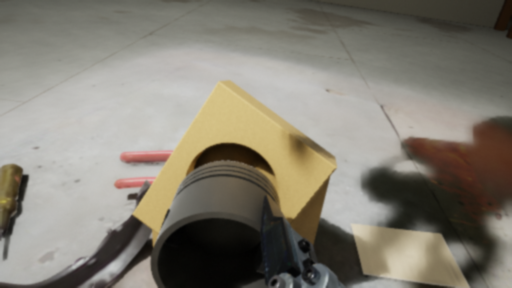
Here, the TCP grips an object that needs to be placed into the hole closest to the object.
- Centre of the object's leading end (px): (227, 207)
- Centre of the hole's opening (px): (230, 189)
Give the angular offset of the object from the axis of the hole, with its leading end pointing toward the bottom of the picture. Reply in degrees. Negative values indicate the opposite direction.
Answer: -11.3
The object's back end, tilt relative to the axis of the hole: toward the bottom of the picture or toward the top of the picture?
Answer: Down
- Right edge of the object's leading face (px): (280, 206)
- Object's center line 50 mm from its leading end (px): (218, 269)
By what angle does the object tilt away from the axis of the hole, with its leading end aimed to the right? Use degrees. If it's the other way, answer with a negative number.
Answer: -9.4
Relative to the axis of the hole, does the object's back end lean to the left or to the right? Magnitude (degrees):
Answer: Right, 9.4 degrees
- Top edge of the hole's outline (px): (229, 142)
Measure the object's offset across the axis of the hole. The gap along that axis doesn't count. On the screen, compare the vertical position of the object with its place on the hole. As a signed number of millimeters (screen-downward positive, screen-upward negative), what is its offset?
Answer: +1.8 mm
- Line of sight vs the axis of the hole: 23.5 degrees
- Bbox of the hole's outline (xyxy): [184, 142, 278, 233]
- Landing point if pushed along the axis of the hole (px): (237, 192)
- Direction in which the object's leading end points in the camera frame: [0.01, -0.39, 0.92]
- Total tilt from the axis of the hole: 14.8 degrees
